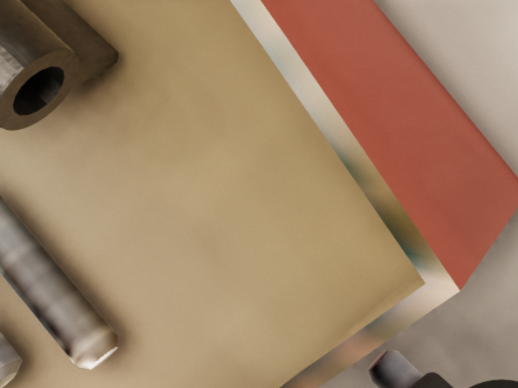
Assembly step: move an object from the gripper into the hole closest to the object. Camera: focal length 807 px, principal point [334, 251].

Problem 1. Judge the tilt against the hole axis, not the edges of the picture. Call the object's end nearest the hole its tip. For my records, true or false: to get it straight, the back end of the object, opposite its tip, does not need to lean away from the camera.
True

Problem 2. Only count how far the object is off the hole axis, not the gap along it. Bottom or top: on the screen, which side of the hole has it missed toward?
top

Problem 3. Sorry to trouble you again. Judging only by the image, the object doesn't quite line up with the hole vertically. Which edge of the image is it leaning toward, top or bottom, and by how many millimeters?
Top, 8.4 mm

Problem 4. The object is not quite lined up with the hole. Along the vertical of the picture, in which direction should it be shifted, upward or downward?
Downward

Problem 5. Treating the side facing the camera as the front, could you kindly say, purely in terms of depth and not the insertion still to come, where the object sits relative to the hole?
In front of it
